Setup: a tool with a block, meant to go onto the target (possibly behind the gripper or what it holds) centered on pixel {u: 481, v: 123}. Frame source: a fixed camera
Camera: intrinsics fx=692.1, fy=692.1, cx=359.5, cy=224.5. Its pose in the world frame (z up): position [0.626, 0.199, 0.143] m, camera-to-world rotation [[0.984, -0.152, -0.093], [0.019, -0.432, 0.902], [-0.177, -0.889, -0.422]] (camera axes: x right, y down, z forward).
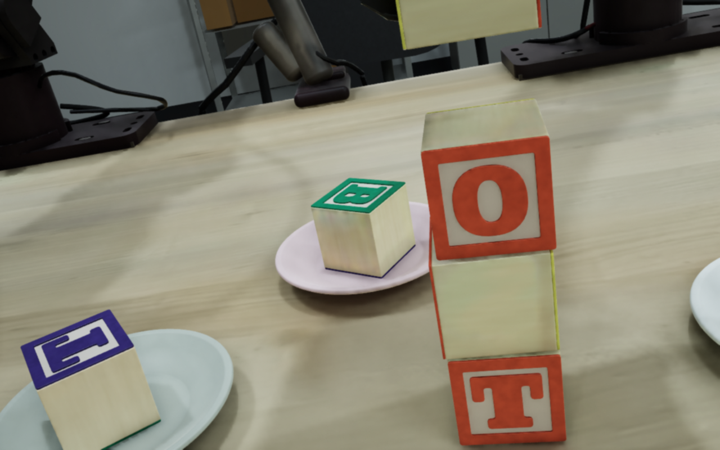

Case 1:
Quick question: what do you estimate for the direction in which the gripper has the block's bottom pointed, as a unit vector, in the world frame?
[0.00, -0.05, -1.00]

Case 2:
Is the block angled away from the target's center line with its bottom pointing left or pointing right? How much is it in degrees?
0 deg

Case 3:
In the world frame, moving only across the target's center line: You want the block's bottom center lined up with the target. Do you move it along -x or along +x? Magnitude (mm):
0.2 mm -x

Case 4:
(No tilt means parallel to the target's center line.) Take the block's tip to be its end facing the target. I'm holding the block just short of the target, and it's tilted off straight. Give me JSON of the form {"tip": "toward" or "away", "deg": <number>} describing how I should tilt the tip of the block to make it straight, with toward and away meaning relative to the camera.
{"tip": "away", "deg": 3}

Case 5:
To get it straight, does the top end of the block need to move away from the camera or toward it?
Toward

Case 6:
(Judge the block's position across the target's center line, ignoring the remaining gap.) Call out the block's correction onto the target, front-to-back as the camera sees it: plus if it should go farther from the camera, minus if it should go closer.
-3.2 mm

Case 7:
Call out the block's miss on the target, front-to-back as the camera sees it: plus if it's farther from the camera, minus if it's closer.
+3.2 mm

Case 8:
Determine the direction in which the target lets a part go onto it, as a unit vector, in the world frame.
[0.00, 0.00, -1.00]

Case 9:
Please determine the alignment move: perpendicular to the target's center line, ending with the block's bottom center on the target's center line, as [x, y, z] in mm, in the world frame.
[-0.2, -3.2, 0.0]

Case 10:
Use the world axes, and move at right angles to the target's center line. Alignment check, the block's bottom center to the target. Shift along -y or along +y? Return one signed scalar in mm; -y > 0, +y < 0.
3.2

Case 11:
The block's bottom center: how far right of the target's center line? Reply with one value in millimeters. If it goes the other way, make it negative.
-0.2

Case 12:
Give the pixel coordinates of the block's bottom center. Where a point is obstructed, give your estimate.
(470, 29)

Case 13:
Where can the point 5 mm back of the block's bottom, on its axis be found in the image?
(468, 7)

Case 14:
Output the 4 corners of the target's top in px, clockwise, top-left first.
(424, 112), (536, 97), (550, 136), (419, 152)

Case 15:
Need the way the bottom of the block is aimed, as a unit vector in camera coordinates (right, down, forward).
[0.18, 0.91, 0.38]

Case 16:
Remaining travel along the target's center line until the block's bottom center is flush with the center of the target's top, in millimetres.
22.2 mm

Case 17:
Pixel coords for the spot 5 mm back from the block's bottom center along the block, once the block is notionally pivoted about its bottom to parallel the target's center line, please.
(468, 8)

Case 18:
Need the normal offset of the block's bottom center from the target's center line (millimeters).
3.2
